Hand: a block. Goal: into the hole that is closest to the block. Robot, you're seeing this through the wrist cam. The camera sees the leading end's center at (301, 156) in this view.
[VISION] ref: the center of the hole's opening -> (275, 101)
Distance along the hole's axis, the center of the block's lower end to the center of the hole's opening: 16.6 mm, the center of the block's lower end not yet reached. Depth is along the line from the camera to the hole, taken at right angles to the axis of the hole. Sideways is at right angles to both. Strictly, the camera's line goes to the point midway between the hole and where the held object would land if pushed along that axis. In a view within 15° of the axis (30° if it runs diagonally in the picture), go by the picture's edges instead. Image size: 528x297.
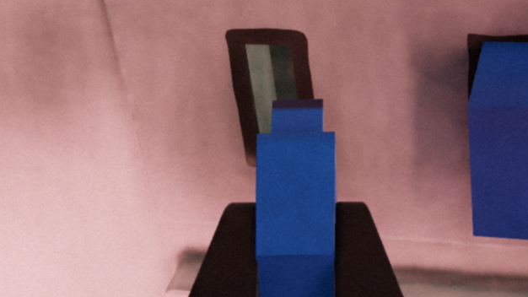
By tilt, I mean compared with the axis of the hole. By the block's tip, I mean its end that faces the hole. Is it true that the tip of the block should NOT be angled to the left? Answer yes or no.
yes

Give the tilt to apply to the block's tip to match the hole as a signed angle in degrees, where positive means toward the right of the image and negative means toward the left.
+13°

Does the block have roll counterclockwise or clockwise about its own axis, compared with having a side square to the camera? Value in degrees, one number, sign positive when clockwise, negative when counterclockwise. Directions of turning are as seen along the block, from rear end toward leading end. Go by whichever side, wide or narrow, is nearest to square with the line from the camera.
-4

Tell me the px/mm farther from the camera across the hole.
5.3

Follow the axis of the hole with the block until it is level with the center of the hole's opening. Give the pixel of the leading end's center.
(330, 92)

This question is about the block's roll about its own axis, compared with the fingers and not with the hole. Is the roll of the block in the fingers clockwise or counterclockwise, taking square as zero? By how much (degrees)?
1° counterclockwise

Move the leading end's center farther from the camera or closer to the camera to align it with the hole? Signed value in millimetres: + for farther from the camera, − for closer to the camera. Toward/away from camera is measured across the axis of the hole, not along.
5.9

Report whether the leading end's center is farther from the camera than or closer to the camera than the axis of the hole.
closer

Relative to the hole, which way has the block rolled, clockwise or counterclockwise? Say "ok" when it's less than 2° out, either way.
clockwise

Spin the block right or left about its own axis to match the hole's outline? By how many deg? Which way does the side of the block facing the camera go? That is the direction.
4° left

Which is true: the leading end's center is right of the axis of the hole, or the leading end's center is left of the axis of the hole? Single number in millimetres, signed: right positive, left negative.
6.8

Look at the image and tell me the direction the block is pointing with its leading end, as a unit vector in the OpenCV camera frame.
[0.02, -0.60, 0.80]

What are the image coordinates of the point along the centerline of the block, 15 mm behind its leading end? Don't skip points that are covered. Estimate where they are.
(298, 227)
